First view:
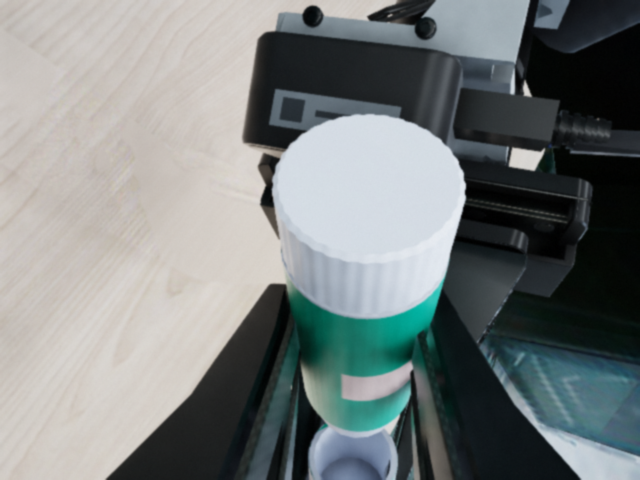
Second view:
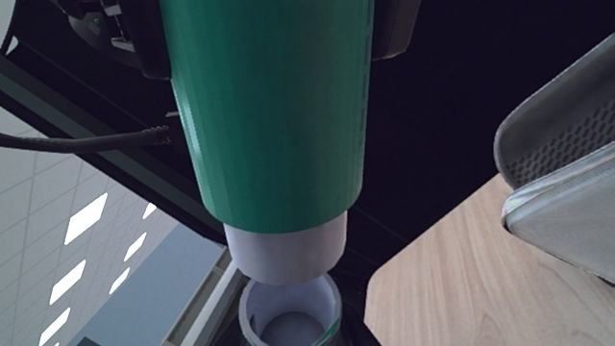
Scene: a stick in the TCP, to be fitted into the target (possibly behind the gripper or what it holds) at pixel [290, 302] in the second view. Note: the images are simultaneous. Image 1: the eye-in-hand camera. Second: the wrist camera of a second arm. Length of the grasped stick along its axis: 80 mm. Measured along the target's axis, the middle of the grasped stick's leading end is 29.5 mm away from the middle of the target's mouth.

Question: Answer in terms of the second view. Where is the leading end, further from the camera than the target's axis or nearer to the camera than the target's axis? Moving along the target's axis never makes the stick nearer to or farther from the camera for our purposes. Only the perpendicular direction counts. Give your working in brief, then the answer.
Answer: The second view: leading end at x=287, y=237, target at x=290, y=302
The first view: leading end at x=356, y=395, target at x=352, y=455
Let g be the gap along the axis, d the offset away from the second view's camera, and s the offset to the right in the second view
s ≈ 0.3 mm
In the second view it looks 10.5 mm out along the axis: 0.44 g + 0.9 d = 10.5
In the first view it looks 13.7 mm out along the axis: 0.37 g - 0.92 d + 0.13 s = 13.7
Solving: g = 29.8 mm, d = -2.9 mm
So: Nearer
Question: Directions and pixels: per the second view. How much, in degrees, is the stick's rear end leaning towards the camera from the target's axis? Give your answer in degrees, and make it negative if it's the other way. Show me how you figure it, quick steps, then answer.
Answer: Leading end at x=287, y=237
30 mm back along its center line: x=271, y=62
If it were straight, that would be at x=277, y=76
The difference has a component of 17.5 px further from the camera
At about 3.74 px/mm, that's 17.5 / 3.74 = 4.7 mm
Its rear end leans asin(4.7 / 30) = 9° that way, so its leading end points nearer to the camera
So: -9
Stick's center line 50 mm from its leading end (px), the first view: x=361, y=295
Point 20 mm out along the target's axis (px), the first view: x=354, y=423
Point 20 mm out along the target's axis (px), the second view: x=287, y=255
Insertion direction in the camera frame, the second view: [0.00, 0.74, 0.68]
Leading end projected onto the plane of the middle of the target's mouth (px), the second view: x=292, y=314
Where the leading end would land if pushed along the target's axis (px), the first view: x=353, y=445
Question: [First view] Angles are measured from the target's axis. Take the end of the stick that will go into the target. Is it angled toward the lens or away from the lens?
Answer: Away from the lens
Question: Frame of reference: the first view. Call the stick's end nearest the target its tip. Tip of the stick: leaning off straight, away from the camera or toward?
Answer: Away
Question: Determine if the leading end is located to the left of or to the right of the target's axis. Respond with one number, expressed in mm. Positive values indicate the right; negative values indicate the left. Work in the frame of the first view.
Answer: +0.1
